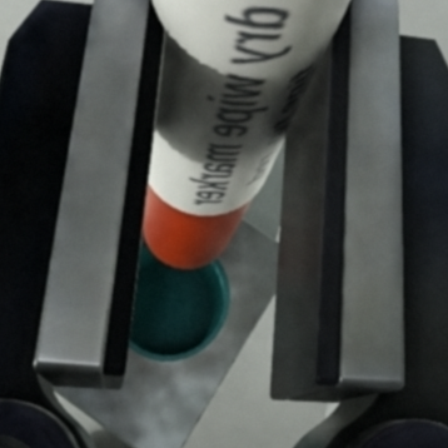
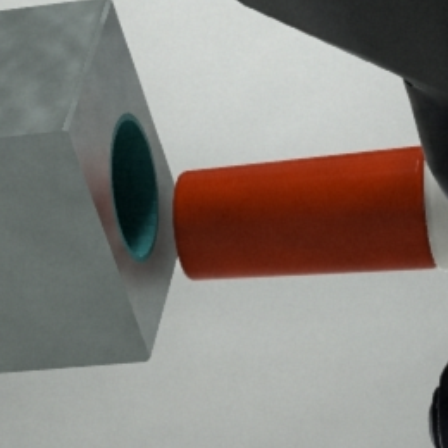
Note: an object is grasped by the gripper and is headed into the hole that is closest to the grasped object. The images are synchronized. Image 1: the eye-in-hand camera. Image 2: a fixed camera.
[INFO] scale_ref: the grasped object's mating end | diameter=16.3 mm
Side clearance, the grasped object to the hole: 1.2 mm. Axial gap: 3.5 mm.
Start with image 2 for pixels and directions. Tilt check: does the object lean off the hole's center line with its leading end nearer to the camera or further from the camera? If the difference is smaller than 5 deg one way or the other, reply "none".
none

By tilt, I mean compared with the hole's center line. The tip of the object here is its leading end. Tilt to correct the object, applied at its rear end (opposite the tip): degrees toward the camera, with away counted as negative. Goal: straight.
3°

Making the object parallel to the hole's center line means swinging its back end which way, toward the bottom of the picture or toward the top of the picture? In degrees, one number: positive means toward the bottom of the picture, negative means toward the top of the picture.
-1

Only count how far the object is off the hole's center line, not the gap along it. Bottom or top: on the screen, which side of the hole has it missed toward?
bottom

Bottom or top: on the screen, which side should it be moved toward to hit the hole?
top

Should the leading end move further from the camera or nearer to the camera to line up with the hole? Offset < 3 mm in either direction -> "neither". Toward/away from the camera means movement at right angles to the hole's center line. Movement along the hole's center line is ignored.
nearer

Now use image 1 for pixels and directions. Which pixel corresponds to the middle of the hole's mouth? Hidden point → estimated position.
(170, 296)

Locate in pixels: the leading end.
(187, 224)

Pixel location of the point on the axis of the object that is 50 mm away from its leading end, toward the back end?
(217, 109)

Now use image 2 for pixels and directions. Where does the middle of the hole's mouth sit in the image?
(134, 187)

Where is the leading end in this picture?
(185, 226)

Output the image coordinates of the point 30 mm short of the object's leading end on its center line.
(397, 209)

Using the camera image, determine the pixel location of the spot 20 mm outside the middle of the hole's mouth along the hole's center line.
(275, 173)

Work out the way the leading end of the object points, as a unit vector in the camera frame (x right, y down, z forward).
[-0.96, 0.09, 0.27]

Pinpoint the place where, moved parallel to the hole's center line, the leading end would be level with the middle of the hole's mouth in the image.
(161, 228)

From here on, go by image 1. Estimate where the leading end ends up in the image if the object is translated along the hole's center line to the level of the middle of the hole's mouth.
(186, 229)

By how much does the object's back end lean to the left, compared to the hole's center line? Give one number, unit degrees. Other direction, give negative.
0

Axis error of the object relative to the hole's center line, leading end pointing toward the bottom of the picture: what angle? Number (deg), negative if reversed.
3

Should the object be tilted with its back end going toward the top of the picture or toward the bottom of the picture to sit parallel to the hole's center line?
down

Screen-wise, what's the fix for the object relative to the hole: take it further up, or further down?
Take it further down on the screen.

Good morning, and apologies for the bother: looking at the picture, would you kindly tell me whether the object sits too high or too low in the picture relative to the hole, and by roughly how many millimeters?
Too high, by 11.5 mm
